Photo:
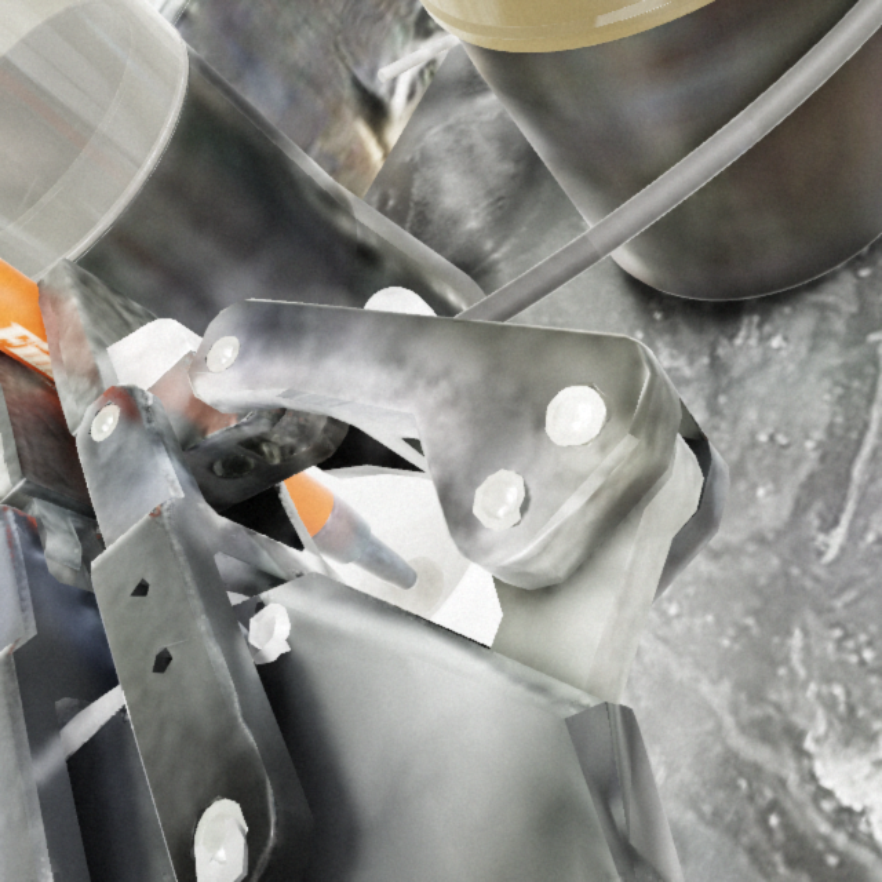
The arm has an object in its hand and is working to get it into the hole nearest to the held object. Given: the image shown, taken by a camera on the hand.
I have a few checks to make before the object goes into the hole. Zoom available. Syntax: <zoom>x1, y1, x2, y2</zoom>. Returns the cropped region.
<zoom>330, 500, 510, 680</zoom>
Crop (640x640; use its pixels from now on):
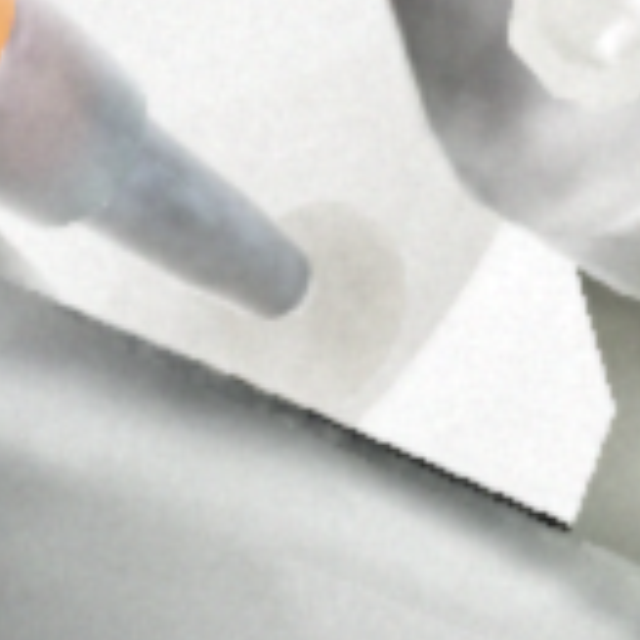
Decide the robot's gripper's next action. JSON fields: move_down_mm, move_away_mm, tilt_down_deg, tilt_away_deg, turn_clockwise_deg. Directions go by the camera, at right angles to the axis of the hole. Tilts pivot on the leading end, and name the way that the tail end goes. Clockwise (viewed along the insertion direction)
{"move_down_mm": 0.2, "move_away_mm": -0.2, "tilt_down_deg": 4, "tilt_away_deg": -11, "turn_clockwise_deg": 0}
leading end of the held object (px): [301, 297]
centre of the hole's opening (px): [312, 306]
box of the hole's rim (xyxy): [220, 201, 406, 413]
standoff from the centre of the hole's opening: 1 mm
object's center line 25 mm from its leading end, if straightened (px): [88, 183]
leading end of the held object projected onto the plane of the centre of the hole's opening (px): [310, 302]
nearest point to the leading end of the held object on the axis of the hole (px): [303, 301]
